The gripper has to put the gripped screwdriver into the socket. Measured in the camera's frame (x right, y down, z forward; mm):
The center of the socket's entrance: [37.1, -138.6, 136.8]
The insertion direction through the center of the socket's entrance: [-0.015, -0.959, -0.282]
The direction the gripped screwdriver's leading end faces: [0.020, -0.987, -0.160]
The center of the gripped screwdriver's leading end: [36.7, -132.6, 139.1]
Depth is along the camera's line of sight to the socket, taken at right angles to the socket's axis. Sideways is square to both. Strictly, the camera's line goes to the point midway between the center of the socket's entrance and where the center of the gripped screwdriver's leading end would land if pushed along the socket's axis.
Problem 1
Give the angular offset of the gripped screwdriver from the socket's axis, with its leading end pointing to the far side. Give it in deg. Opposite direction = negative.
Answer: 7
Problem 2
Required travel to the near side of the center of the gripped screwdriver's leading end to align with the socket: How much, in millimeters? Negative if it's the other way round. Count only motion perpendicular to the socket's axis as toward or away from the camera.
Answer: 0.4
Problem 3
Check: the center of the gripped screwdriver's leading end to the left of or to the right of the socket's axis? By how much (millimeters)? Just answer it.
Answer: Left, 0.6 mm
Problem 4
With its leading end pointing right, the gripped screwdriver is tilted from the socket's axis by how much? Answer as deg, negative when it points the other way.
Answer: 0
